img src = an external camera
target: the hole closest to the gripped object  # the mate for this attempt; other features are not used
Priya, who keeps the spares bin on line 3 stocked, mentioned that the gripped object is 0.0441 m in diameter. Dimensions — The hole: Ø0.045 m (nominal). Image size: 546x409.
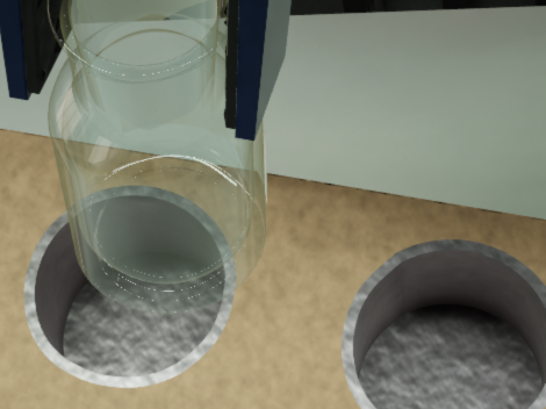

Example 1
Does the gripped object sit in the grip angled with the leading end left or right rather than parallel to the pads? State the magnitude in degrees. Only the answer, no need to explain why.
left, 1 degree
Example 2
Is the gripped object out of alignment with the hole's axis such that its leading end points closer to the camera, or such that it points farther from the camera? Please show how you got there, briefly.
If it were straight, the gripped object would be seen about 22° from end-on
It's seen about 29° from end-on
Its back end leans 29 - 22 = 7° farther from the camera, so its leading end points closer to the camera
Answer: closer
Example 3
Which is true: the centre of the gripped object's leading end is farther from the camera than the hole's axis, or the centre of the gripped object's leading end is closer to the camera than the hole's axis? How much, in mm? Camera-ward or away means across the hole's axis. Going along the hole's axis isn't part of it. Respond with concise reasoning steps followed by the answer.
Leading end at (169, 232), hole at (128, 285)
Gap along the axis ≈ 13.6 mm
Pushed straight in, it lands at (176, 253)
Its miss has a component of 12.8 px farther from the camera
Scale that way ≈ 3.98 px/mm
Offset = 12.8 / 3.98 = 3.2 mm
Answer: farther, 3.2 mm
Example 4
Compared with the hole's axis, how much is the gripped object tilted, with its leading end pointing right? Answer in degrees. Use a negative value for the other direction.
-6
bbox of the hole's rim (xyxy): [34, 196, 224, 376]
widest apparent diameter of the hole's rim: 194 px
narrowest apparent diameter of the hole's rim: 178 px
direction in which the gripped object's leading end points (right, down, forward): [0.06, 0.46, 0.88]
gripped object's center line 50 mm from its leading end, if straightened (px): (139, 144)
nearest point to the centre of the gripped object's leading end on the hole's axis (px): (119, 265)
